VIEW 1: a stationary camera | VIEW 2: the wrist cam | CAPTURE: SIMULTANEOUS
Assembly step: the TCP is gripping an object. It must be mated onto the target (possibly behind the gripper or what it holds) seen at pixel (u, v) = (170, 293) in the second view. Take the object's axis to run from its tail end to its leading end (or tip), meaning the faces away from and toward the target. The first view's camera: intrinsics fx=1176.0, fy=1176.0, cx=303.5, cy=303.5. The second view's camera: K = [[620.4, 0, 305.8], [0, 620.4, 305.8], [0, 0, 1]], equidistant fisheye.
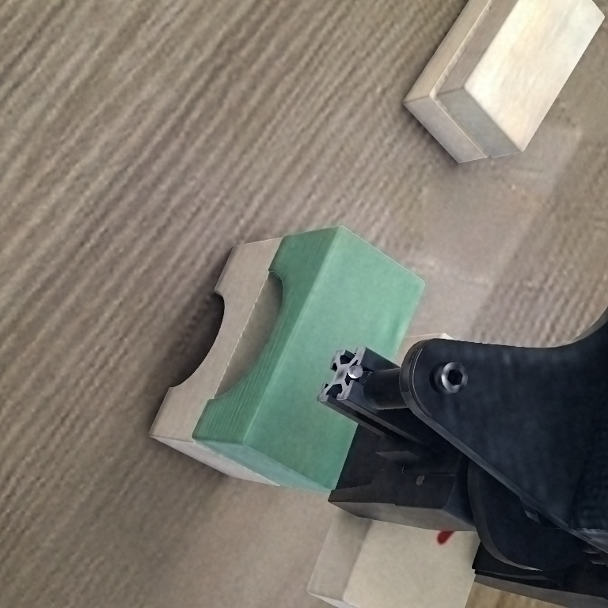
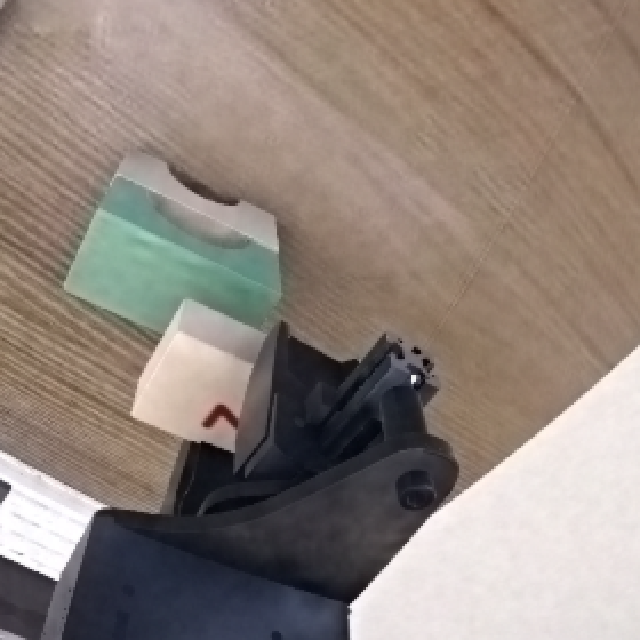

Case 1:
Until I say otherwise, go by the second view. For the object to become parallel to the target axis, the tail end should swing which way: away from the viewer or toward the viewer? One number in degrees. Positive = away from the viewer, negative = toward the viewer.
-1

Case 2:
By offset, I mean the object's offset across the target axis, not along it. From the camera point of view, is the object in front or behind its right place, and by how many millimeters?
Behind, 5.0 mm

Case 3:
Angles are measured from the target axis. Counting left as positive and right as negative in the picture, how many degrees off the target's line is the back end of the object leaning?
3°

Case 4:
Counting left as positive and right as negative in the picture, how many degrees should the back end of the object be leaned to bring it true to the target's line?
-3°
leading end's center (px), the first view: [405, 486]
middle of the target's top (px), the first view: [340, 359]
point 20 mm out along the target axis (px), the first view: [386, 360]
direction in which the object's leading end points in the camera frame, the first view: [-0.50, 0.08, 0.86]
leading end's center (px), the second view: [267, 385]
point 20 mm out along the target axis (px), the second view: [164, 330]
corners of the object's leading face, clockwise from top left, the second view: [186, 294], [393, 390], [333, 457], [139, 378]
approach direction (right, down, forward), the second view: [-0.10, -0.53, 0.84]
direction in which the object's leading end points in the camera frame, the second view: [-0.05, -0.54, 0.84]
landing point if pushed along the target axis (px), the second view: [261, 311]
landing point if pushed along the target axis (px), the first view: [320, 471]

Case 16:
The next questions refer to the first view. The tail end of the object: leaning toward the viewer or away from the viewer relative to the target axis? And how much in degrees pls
toward, 1°
